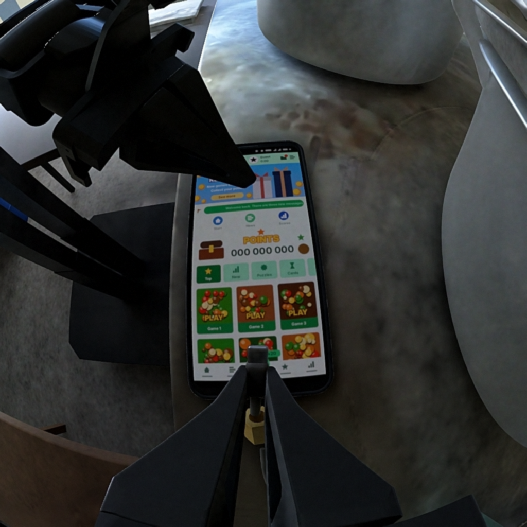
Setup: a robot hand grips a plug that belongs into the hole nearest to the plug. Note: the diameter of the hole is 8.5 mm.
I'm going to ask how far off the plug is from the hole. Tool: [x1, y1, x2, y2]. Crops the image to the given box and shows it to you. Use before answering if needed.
[190, 360, 290, 460]
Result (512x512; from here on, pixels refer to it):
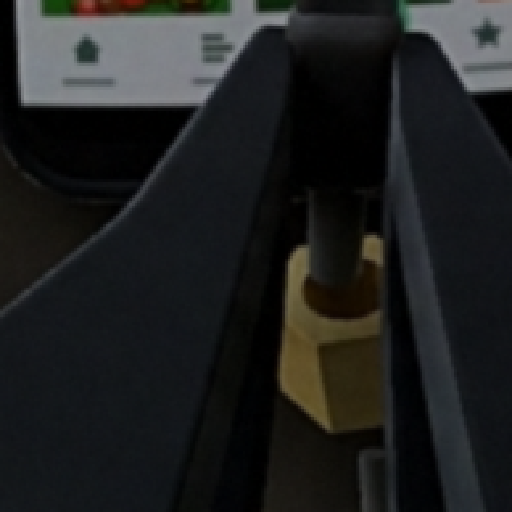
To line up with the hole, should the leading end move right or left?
Right
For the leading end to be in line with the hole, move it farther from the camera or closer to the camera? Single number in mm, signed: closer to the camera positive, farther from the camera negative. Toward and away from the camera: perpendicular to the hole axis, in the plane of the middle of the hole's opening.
-2.7
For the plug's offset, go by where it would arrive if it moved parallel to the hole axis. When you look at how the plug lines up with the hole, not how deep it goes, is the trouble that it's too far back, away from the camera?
No
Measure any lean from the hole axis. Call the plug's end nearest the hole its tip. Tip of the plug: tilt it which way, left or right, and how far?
7° to the right
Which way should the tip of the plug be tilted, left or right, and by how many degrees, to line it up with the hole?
Right, 7 degrees
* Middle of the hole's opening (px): (347, 287)
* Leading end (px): (334, 268)
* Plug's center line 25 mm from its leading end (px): (344, 54)
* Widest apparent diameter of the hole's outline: 92 px
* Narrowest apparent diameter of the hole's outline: 63 px
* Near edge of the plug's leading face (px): (337, 287)
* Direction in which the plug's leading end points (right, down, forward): [-0.05, 0.97, 0.24]
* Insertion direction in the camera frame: [0.08, 0.97, 0.23]
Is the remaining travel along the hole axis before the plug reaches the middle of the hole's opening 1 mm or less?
No
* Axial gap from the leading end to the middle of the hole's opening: 5.8 mm
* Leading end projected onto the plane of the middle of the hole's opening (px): (340, 309)
